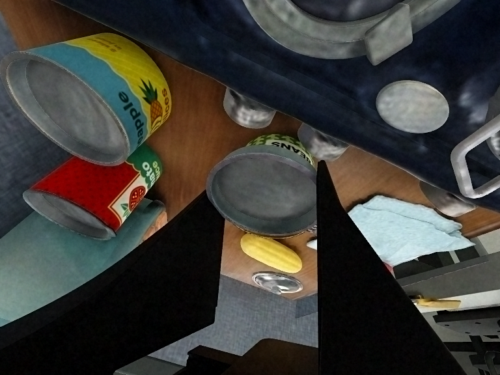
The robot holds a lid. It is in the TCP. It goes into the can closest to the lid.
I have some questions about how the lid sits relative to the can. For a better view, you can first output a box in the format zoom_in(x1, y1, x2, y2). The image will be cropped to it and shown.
zoom_in(160, 80, 420, 340)
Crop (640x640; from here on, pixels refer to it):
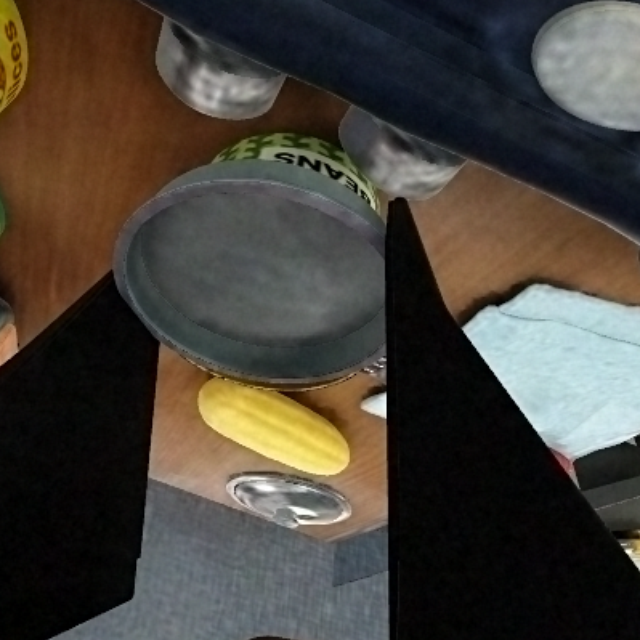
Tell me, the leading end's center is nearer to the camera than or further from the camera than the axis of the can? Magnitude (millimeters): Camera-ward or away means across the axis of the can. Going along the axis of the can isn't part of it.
29 mm nearer
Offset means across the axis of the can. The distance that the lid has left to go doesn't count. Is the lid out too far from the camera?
No
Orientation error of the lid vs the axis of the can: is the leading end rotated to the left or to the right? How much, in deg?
0.0°
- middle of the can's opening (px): (259, 332)
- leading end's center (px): (262, 267)
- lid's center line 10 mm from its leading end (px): (255, 300)
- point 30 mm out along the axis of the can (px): (239, 434)
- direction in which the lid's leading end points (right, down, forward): [0.21, -0.71, 0.67]
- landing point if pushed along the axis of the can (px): (264, 258)
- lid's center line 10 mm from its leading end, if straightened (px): (255, 300)
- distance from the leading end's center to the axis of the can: 29 mm
